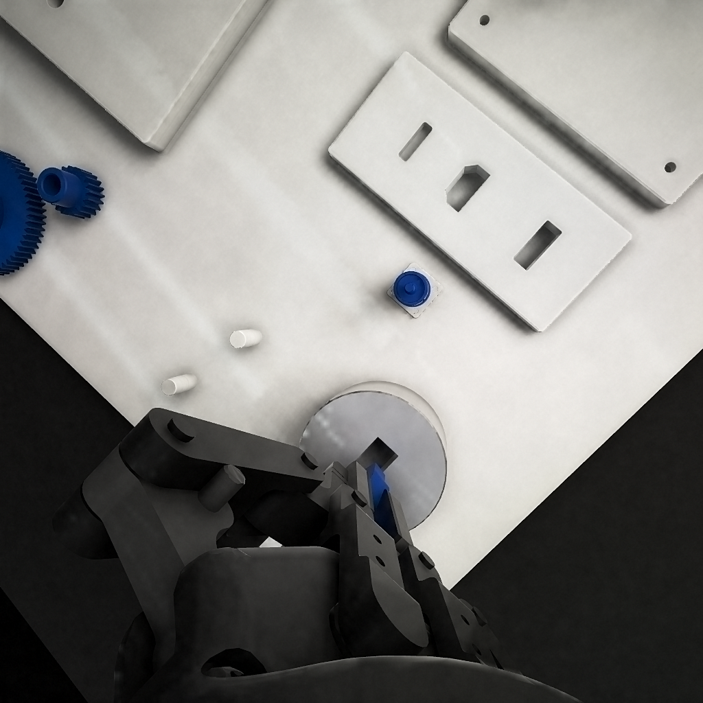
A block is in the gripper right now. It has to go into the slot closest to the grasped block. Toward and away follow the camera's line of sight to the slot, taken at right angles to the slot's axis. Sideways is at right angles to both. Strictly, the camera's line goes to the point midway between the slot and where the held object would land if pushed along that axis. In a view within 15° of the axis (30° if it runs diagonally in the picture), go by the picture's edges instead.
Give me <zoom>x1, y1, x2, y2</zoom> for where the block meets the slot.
<zoom>290, 390, 440, 540</zoom>
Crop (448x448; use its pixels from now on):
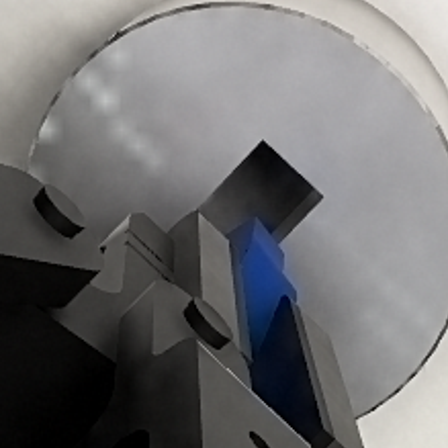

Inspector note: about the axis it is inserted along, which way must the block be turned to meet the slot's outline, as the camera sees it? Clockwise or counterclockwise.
counterclockwise
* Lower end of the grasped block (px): (214, 270)

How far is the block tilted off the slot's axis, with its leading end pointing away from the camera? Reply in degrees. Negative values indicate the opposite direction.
-4

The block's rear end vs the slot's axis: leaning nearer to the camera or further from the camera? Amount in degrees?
Further, 4°

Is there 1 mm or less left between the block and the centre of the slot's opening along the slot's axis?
No
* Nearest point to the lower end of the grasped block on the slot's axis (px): (232, 238)

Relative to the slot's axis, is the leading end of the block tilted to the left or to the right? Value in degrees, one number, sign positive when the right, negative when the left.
-7
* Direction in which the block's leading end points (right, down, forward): [0.10, -0.20, 0.97]
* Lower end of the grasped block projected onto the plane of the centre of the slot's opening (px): (220, 258)
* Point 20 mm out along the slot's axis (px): (212, 278)

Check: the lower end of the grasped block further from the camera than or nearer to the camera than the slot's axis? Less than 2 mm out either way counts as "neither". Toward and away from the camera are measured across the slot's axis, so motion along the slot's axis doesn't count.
Further

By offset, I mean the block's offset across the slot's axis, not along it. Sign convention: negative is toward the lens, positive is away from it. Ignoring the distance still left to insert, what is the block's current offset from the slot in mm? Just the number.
5.0
